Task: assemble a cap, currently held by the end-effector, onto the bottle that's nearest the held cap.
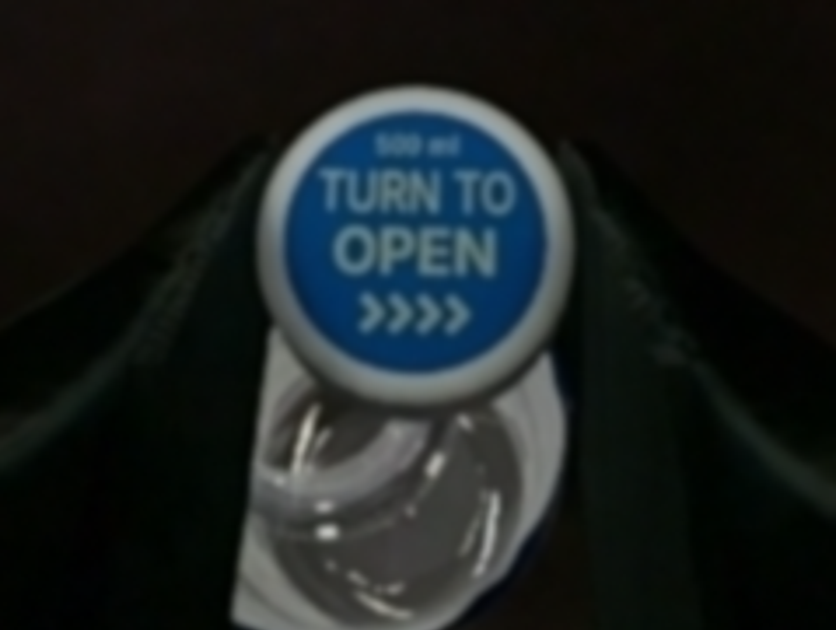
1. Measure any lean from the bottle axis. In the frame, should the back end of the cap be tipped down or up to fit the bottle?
up
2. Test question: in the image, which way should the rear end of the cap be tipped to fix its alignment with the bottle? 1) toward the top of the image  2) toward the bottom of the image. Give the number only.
1
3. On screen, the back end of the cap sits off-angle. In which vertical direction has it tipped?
Down
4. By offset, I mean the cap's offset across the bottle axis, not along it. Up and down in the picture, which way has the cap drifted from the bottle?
Up
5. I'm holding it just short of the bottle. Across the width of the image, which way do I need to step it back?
To the left.
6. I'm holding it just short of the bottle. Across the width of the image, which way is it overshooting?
To the right.
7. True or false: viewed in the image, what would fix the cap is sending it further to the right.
False
